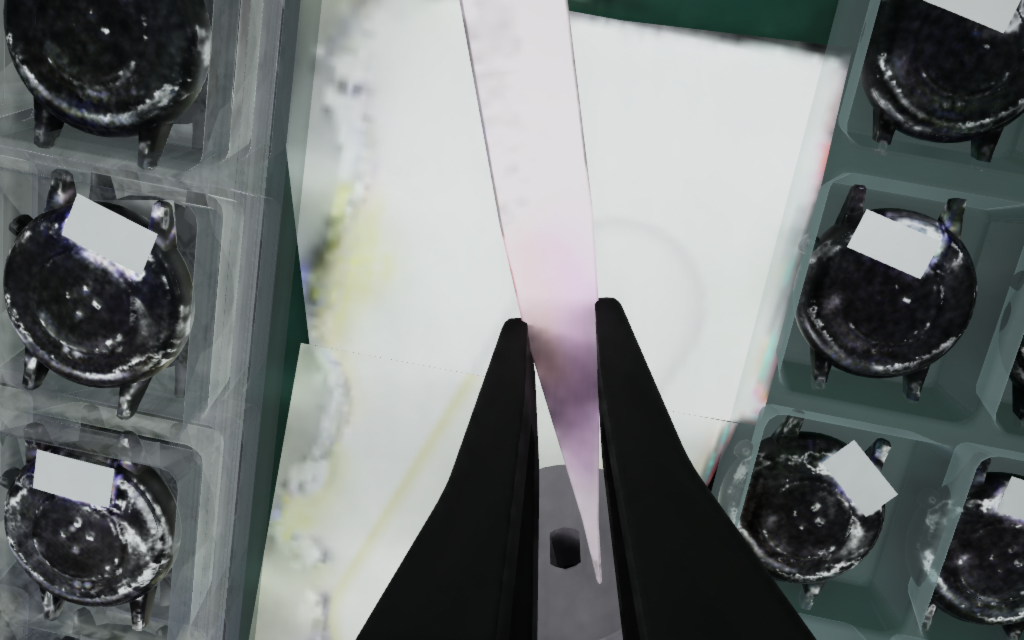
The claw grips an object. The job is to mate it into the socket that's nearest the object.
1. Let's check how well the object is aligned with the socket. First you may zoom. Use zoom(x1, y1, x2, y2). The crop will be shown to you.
zoom(540, 440, 740, 640)
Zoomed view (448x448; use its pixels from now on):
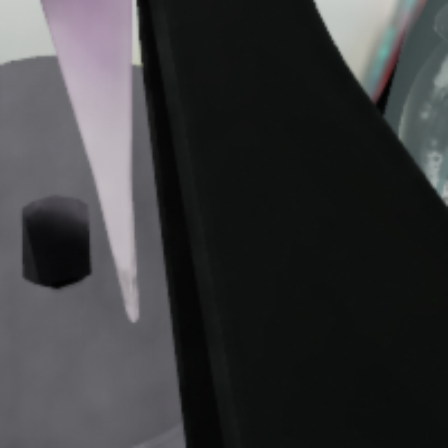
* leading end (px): (131, 292)
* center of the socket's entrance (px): (55, 241)
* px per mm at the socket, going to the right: 10.0
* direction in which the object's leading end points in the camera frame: [0.15, 0.73, 0.67]
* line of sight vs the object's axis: 29.7°
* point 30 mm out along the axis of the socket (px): (19, 78)

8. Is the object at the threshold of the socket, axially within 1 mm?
no
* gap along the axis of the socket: 9.6 mm
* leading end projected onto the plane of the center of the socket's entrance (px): (139, 338)
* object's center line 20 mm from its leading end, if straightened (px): (113, 182)

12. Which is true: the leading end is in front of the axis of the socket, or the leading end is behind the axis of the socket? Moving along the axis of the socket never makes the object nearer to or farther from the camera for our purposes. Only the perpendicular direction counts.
in front

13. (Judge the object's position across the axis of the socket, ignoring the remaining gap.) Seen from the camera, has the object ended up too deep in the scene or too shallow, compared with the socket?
Too shallow

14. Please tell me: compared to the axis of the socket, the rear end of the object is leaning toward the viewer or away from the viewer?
away

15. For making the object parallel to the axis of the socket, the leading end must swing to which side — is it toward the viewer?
no
